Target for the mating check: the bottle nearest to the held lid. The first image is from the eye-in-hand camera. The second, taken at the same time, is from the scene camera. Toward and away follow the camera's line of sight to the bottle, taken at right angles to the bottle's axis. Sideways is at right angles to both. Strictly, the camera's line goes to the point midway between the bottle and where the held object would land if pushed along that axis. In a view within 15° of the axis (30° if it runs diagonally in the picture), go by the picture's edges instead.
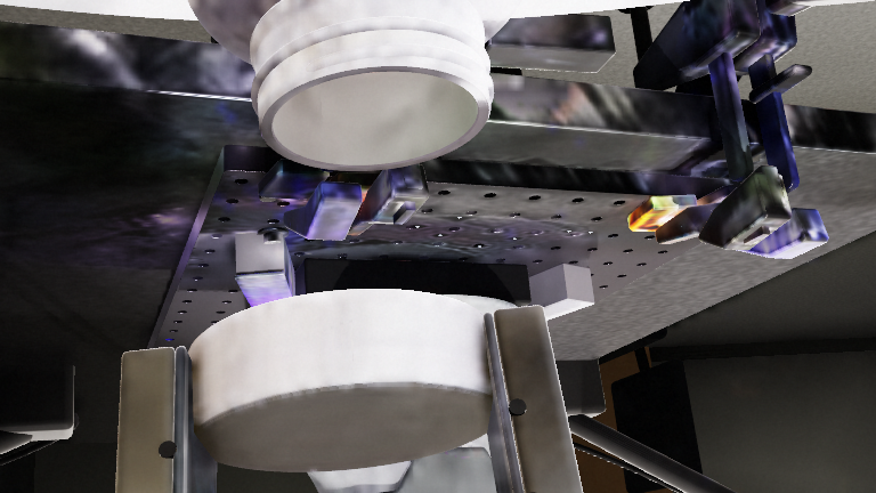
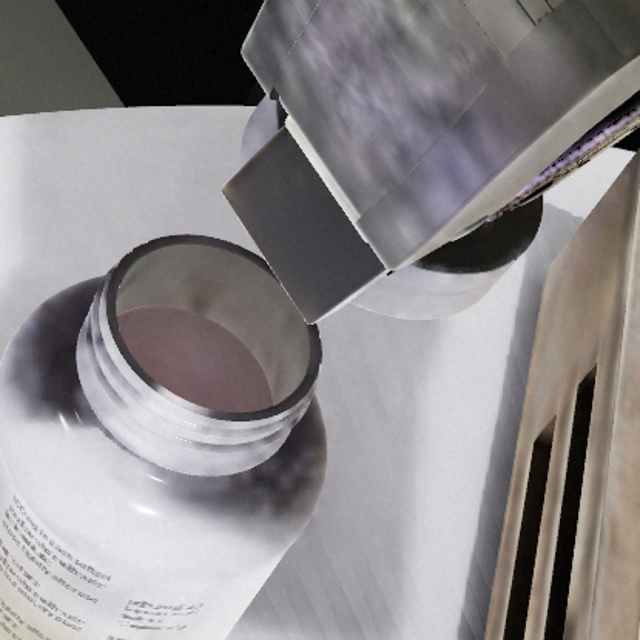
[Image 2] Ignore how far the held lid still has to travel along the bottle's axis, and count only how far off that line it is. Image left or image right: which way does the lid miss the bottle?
Image right
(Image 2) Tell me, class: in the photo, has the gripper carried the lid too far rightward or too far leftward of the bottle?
It has carried it too far rightward.
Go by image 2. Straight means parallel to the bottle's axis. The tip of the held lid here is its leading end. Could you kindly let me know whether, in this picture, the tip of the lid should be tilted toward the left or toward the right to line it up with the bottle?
The tip should be tilted toward the right.
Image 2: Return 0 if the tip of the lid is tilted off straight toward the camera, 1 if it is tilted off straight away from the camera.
1
